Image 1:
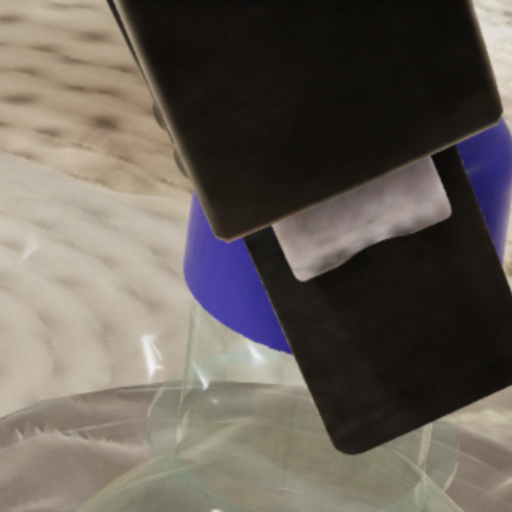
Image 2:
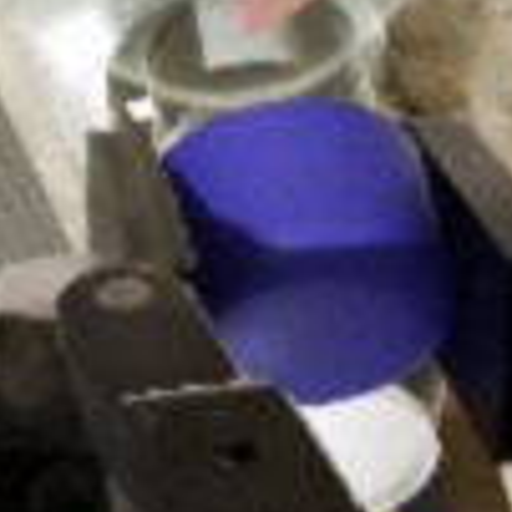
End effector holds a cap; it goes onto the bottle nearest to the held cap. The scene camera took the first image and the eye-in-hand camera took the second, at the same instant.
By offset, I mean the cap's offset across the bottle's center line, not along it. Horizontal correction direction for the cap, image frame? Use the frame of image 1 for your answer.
left

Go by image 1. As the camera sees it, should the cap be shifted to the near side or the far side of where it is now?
the near side
